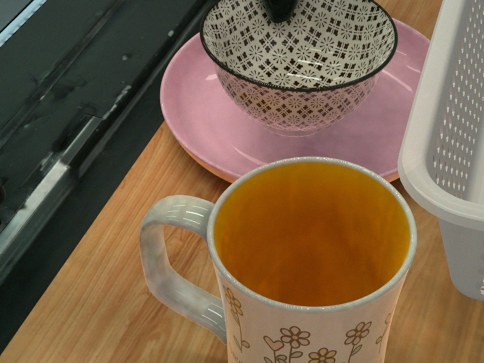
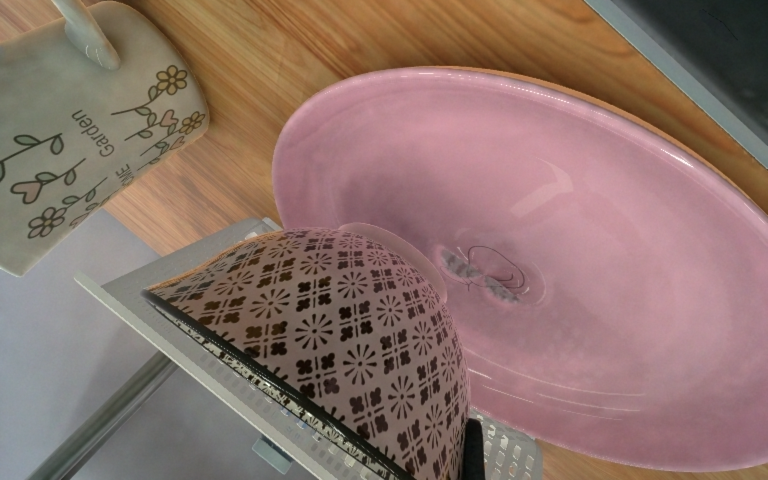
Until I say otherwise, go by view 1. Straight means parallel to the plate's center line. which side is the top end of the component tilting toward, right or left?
right

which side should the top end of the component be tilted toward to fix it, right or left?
left

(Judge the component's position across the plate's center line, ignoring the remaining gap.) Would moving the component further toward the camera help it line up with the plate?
No

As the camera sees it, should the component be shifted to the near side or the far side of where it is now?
the far side

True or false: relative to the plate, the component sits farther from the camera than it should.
False

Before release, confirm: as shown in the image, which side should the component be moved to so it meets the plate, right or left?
Right

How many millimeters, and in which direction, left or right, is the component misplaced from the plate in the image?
9.2 mm, left

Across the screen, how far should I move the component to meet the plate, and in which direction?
9.2 mm to the right

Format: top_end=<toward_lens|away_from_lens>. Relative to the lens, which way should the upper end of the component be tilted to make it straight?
top_end=toward_lens

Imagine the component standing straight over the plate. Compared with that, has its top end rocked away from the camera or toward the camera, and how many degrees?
Away from the camera, 1.9 degrees.
